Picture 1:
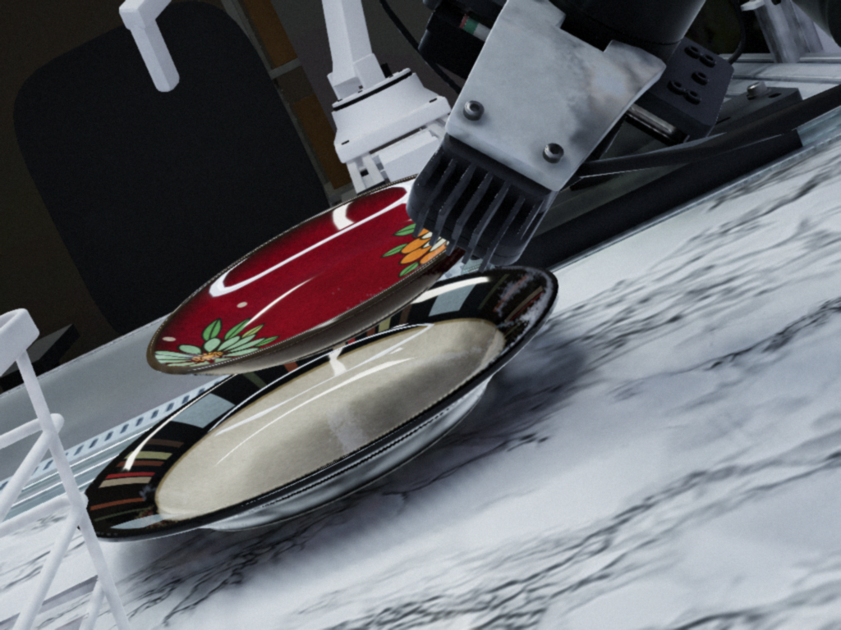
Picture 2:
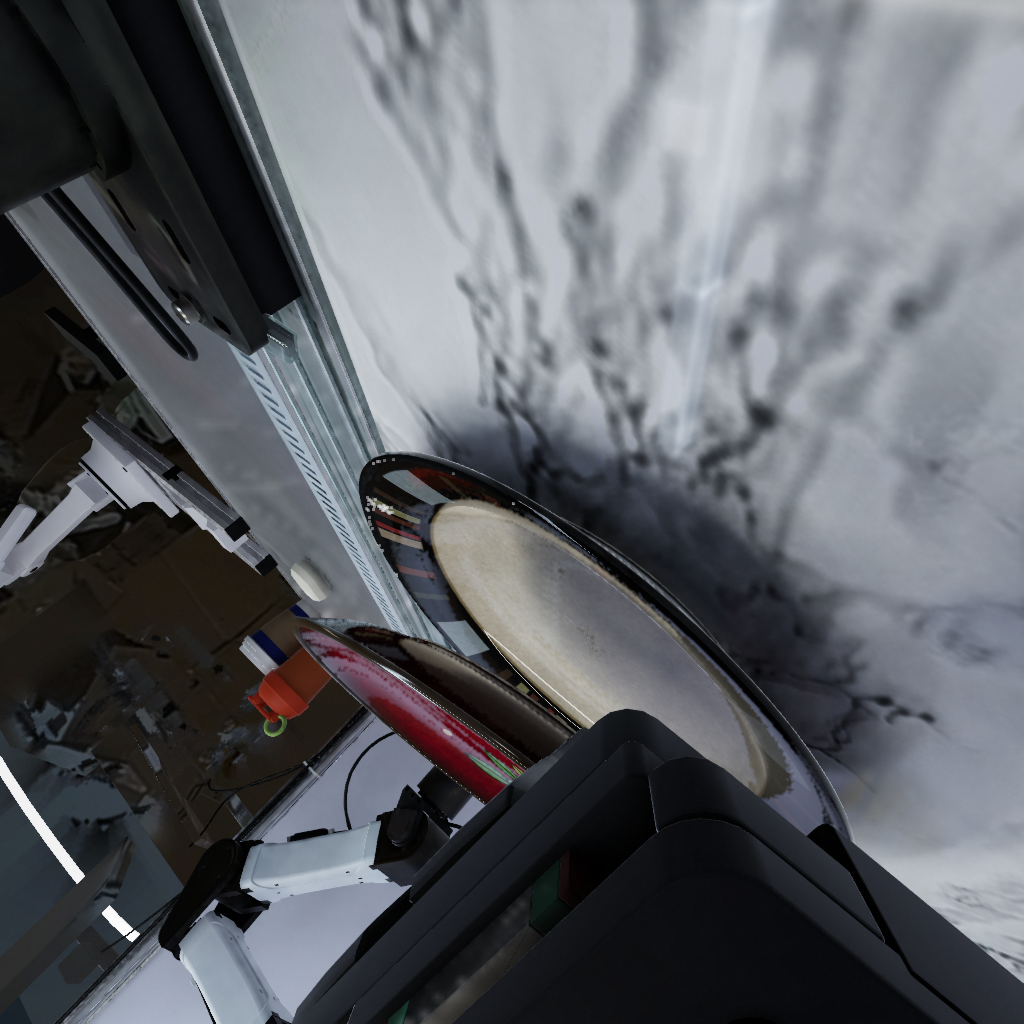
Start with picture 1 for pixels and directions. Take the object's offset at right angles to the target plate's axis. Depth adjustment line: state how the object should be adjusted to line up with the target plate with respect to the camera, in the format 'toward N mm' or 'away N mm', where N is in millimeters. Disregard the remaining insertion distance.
away 12.3 mm

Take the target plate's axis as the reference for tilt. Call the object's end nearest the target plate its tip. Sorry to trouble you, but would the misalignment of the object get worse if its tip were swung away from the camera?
Yes

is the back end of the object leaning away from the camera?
no

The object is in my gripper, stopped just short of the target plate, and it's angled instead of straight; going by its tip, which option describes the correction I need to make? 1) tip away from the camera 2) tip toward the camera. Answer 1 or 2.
2

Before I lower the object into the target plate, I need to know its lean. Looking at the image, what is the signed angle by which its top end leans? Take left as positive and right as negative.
2°

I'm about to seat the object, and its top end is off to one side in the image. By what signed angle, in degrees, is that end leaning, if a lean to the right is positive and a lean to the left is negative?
-2°

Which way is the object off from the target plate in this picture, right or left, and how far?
Right, 27.7 mm
